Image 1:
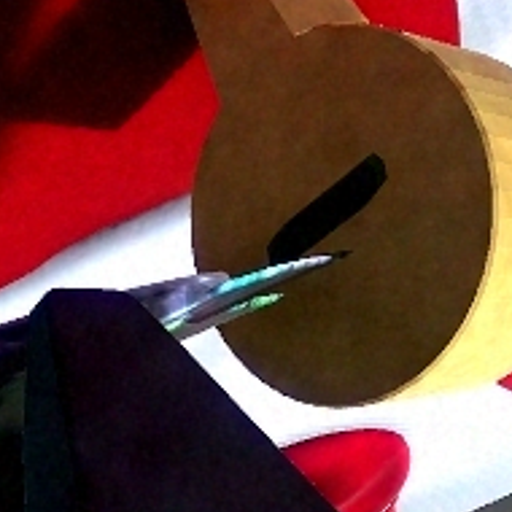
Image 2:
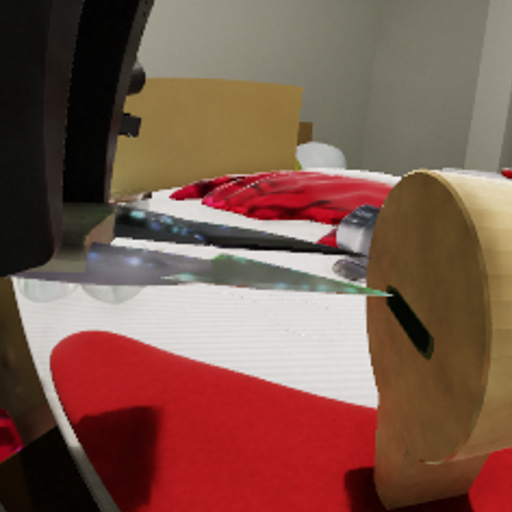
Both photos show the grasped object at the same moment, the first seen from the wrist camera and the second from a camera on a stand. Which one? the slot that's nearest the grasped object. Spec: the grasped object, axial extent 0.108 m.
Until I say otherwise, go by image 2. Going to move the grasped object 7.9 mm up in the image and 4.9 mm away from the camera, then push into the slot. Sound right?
No. That move goes the wrong way. Swing the grasped object's back end 9.5° down in the image and 7.6° away from the camera, pivoting on its leading end. Shift the grasped object 7.9 mm down in the image and 4.9 mm away from the camera. Then guide it straight in.
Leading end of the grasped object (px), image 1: (322,271)
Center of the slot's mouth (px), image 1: (324,214)
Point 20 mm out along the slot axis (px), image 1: (232,208)
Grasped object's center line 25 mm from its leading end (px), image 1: (211,309)
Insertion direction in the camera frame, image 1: [0.69, 0.03, 0.72]
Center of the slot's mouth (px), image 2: (406,318)
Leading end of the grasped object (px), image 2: (385,276)
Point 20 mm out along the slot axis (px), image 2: (303,324)
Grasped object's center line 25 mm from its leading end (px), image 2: (244,254)
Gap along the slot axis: 5.8 mm
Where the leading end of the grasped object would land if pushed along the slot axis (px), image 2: (415,275)
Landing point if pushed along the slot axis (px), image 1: (346,271)
